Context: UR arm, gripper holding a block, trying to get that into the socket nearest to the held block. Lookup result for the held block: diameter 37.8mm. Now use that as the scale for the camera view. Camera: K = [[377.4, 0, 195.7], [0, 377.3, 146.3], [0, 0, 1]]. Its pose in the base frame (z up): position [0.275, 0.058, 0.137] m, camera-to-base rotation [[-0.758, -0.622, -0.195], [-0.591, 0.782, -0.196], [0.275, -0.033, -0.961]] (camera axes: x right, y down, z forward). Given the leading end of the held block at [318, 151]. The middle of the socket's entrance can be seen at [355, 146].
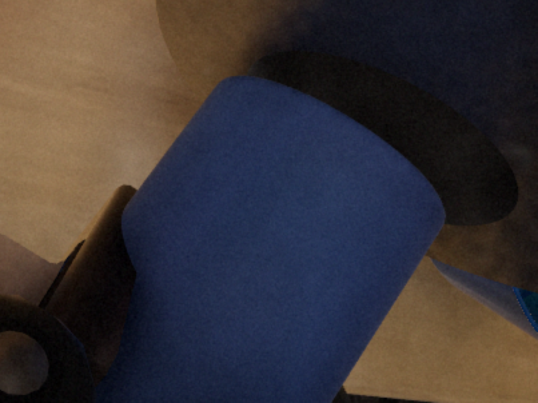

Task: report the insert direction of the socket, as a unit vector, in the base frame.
[0.00, -1.00, 0.00]
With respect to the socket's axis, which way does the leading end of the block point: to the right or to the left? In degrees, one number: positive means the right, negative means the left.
1
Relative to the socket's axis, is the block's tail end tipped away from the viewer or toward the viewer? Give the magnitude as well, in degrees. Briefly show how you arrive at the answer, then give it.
If it were straight, the block would be seen about 69° from end-on
It's seen about 74° from end-on
Its tail end leans 74 - 69 = 5° away from the viewer, so its leading end points toward the viewer
Answer: 5 deg away
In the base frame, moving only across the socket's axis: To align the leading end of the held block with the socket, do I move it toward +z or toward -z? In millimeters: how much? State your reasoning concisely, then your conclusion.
Move to the right ≈ 4.1 mm, along [-0.87, 0.00, 0.49]
Move away from the viewer ≈ -1.9 mm, along [-0.49, 0.00, -0.87]
z: 4.1 × 0.49 + -1.9 × -0.87 = 3.7 mm
Answer: 3.7 mm +z
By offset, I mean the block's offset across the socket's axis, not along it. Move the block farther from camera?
No
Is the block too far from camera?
Yes
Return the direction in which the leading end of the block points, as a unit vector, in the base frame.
[0.03, -1.00, 0.08]
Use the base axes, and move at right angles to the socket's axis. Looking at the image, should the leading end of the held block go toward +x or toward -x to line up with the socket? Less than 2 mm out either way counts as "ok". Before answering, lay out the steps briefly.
Move to the right ≈ 4.1 mm, along [-0.87, 0.00, 0.49]
Move away from the viewer ≈ -1.9 mm, along [-0.49, 0.00, -0.87]
x: 4.1 × -0.87 + -1.9 × -0.49 = -2.6 mm
Answer: -x
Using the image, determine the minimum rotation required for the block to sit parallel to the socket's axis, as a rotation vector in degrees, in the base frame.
[5, 0, -1]
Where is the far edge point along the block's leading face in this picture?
[306, 175]
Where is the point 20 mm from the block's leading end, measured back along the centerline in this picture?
[244, 258]
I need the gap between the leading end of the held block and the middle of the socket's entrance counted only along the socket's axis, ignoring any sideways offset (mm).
2.9
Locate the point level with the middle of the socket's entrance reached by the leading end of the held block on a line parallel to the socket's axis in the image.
[328, 137]
